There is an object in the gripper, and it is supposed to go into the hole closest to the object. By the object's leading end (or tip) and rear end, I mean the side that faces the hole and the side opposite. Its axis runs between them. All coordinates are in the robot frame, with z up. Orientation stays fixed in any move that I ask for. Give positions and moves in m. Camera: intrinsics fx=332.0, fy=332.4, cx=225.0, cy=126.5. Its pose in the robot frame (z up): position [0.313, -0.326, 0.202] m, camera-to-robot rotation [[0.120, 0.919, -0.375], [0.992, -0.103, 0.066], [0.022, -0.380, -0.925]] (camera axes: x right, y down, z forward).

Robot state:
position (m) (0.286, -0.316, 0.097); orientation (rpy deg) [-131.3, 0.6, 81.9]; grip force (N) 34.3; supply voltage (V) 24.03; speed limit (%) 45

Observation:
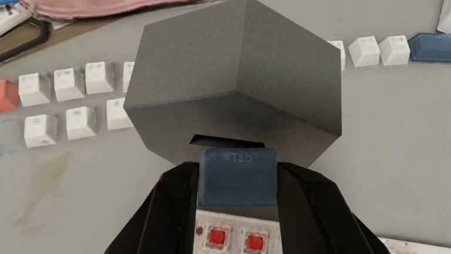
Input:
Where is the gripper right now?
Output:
(0.286, -0.316, 0.097)
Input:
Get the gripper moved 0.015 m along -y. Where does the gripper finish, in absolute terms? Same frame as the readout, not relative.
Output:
(0.286, -0.331, 0.097)
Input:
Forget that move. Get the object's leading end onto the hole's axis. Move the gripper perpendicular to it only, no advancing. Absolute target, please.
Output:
(0.285, -0.320, 0.088)
